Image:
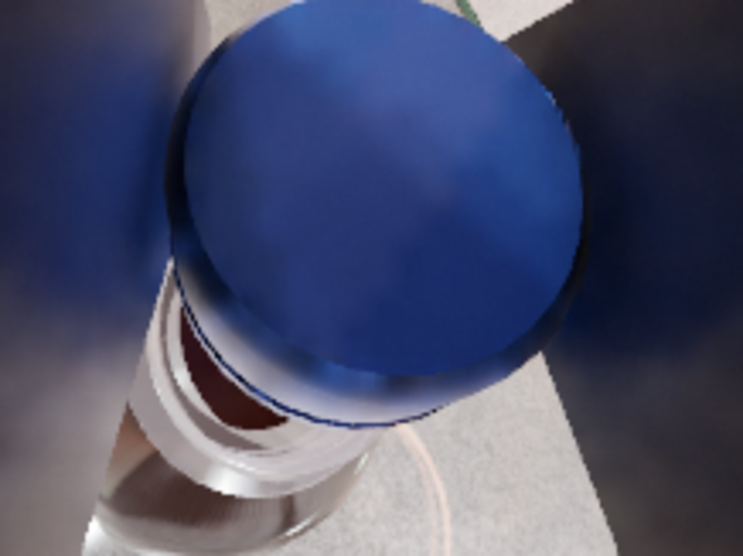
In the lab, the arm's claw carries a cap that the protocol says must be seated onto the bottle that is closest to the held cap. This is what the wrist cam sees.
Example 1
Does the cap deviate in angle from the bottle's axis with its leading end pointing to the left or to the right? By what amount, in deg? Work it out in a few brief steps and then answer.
Leading end at [343, 234]
10 mm back along its center line: [360, 198]
If it were straight, that would be at [377, 212]
The difference has a component of 15.0 px to the left
At about 12.19 px/mm, that's 15.0 / 12.19 = 1.2 mm
Its tail end leans asin(1.2 / 10) = 7° that way, so its leading end points to the right
Answer: Right, 7 deg
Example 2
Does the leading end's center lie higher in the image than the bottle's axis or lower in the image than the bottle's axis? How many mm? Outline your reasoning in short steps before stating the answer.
Leading end at [343, 234], bottle at [293, 316]
Gap along the axis ≈ 6.6 mm
Pushed straight on, it lands at [325, 245]
Its miss has a component of 72.4 px toward the top of the picture
Scale that way ≈ 10.98 px/mm
Offset = 72.4 / 10.98 = 6.6 mm
Answer: Higher, 6.6 mm
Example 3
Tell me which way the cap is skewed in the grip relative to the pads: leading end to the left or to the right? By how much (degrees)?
0 deg
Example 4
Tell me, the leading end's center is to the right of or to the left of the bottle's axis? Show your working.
Leading end at [343, 234], bottle at [293, 316]
Gap along the axis ≈ 6.6 mm
Pushed straight on, it lands at [325, 245]
Its miss has a component of 33.6 px to the right
Scale that way ≈ 10.06 px/mm
Offset = 33.6 / 10.06 = 3.3 mm
Answer: Right
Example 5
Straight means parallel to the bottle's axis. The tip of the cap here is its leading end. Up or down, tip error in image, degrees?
Down 6°
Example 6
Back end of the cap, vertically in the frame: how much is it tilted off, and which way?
6°, up
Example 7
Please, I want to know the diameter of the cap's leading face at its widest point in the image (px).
357 px
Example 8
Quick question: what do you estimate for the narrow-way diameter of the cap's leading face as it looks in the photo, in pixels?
329 px
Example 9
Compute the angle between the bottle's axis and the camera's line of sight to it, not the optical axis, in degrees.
13 deg
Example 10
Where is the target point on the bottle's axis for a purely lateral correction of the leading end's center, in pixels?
[309, 312]
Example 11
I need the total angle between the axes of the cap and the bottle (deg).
9 deg
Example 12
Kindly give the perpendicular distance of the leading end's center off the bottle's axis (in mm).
7.4 mm
